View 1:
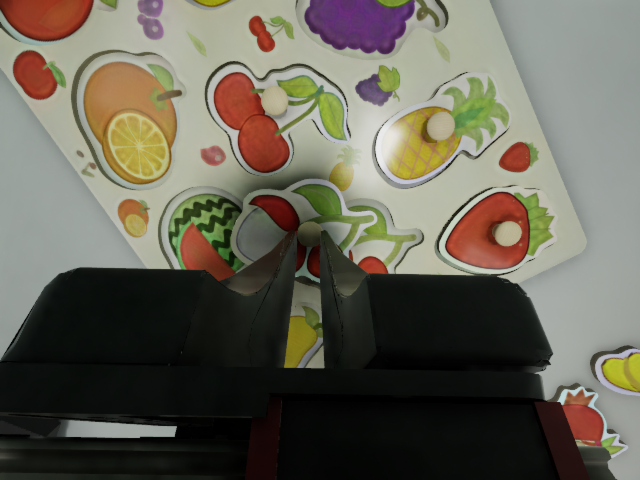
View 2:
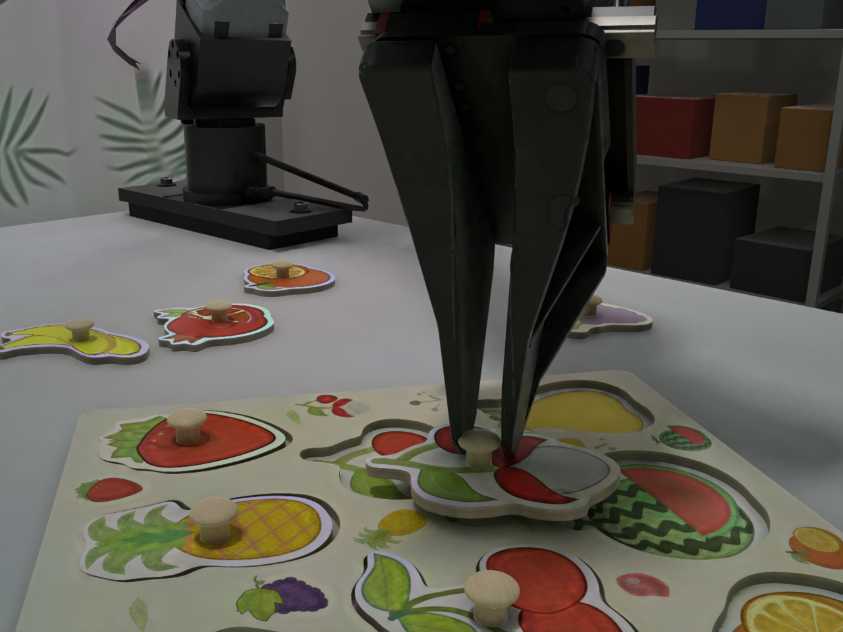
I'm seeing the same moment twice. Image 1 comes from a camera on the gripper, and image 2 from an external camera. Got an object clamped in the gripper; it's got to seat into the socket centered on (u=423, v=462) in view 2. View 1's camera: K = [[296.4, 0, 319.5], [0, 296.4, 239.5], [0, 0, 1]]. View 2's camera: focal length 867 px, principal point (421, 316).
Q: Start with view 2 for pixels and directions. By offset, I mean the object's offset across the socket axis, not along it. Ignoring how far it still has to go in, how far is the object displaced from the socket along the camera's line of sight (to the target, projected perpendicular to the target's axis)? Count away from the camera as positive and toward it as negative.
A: -16.8 mm
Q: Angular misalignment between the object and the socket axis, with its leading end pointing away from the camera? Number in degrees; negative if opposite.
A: 0
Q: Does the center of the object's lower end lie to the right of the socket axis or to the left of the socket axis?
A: Right
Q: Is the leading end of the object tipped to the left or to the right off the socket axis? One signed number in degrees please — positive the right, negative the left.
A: 1
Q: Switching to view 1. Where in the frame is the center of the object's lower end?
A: (302, 229)
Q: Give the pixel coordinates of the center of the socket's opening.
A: (349, 248)
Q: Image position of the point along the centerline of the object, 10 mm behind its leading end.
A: (301, 233)
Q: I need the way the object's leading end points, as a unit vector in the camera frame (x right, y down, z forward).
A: [0.00, -0.21, 0.98]
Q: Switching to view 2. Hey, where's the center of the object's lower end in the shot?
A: (492, 476)
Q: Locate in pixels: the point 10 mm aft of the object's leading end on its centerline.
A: (493, 447)
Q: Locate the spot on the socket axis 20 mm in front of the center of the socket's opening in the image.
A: (424, 406)
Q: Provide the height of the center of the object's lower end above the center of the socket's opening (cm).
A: 0.43 cm
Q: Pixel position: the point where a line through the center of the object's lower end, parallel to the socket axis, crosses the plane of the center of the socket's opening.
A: (492, 488)
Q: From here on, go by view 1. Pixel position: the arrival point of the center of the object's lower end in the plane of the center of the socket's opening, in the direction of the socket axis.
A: (303, 228)
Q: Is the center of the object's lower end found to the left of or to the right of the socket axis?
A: Left
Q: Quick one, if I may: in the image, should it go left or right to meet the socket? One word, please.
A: right
